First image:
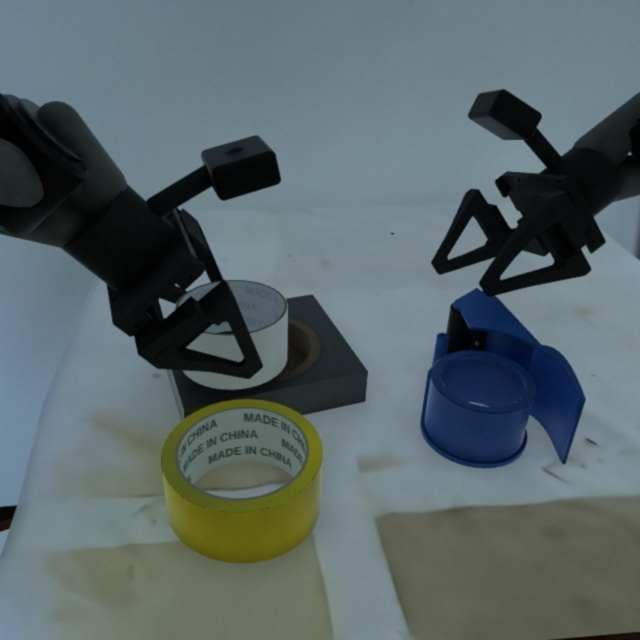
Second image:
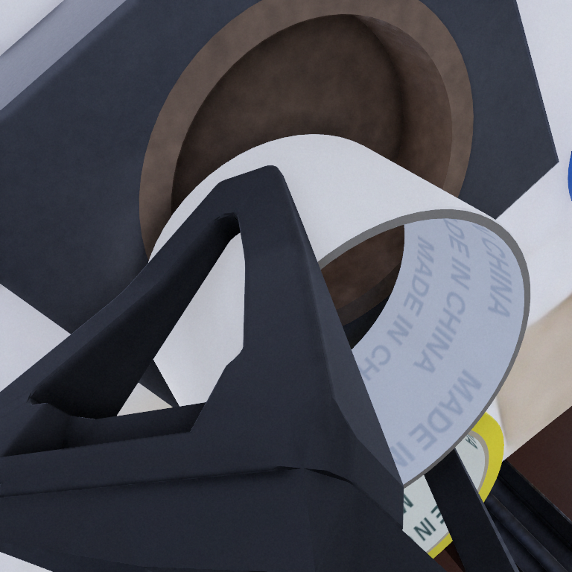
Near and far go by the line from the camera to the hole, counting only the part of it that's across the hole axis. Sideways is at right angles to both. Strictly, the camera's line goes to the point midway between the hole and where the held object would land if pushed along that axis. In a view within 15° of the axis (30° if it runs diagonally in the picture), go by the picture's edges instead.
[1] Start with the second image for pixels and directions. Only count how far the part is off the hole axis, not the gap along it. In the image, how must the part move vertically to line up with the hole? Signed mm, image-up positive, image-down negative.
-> +25.1 mm

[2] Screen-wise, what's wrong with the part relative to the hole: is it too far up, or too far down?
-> It's too far down on the screen.

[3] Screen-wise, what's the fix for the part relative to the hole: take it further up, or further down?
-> Take it further up on the screen.
